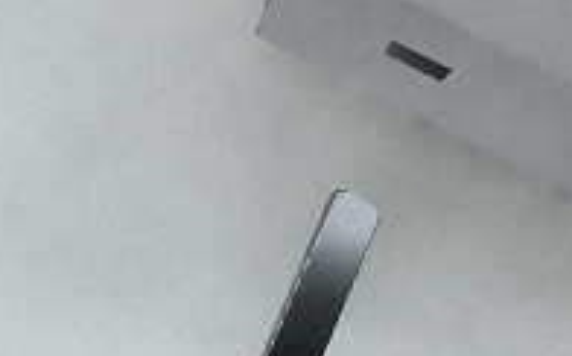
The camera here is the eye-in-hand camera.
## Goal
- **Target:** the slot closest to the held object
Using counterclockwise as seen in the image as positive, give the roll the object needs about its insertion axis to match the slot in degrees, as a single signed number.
11
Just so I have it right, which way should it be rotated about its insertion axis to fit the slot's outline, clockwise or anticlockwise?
Anticlockwise
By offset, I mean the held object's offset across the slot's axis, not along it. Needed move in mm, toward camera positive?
3.7 mm
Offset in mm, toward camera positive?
-3.7 mm
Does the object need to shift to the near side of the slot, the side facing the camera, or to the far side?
near
